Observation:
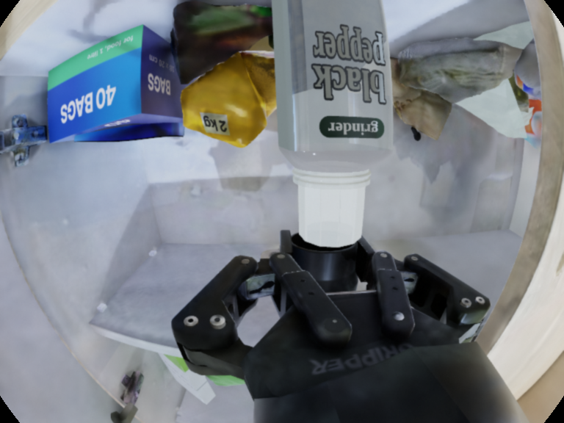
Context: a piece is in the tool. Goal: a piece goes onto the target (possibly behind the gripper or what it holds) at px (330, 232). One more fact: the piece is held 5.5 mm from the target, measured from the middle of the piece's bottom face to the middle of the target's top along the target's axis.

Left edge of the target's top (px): (299, 231)

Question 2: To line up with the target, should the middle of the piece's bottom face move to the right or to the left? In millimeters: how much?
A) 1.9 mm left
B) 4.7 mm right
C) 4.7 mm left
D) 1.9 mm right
B

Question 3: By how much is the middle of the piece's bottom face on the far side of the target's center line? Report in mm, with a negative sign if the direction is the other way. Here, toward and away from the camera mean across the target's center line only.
0.3
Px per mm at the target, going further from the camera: 0.7
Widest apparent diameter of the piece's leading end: 70 px
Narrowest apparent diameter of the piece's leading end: 23 px

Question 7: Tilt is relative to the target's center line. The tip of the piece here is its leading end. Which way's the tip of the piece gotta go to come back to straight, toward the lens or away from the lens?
Toward
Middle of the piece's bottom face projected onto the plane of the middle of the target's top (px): (323, 231)
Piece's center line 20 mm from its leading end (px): (321, 266)
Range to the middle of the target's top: 15.4 cm
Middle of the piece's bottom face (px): (323, 239)
